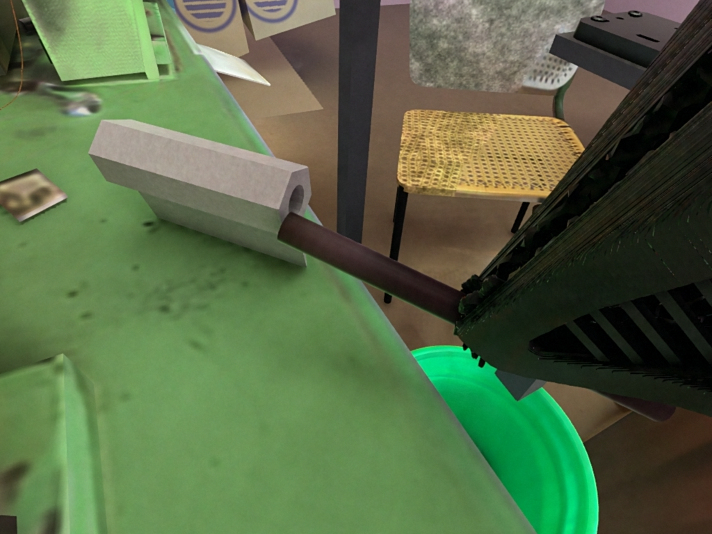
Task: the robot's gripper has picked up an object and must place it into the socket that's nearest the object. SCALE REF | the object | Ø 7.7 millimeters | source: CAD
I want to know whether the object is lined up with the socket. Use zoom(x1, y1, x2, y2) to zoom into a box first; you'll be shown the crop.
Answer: zoom(180, 100, 410, 330)
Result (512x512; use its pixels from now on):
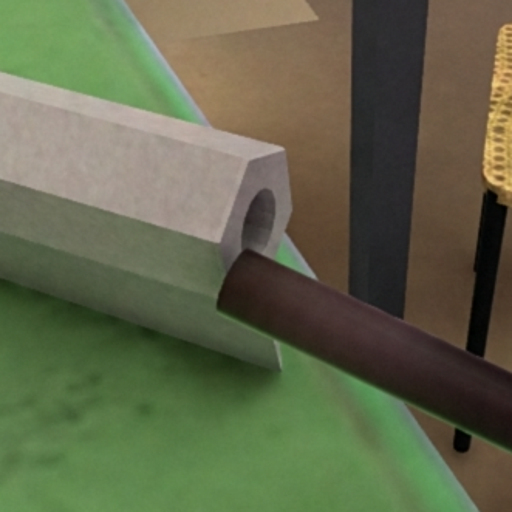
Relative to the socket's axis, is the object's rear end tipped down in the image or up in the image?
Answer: down
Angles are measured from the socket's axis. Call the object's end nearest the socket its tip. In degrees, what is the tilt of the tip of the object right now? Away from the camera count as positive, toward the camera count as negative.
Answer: -8°
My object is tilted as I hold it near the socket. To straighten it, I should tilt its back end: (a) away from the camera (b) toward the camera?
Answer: b
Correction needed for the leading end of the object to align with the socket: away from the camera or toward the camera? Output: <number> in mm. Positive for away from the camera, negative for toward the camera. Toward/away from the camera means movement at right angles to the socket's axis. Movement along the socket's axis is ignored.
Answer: 6.9
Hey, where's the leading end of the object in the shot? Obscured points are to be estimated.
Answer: (233, 280)
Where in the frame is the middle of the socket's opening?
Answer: (258, 225)
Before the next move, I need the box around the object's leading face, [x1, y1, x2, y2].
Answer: [215, 247, 251, 313]
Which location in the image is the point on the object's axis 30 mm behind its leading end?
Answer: (492, 403)
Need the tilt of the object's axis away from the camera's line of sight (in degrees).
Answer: 75°
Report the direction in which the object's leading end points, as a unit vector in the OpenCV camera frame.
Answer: [-0.90, -0.43, 0.05]
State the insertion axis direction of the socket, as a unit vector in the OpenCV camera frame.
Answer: [-0.93, -0.29, 0.21]
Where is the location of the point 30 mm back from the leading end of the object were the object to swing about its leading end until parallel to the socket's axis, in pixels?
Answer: (507, 364)
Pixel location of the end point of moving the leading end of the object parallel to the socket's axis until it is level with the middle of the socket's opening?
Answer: (217, 276)
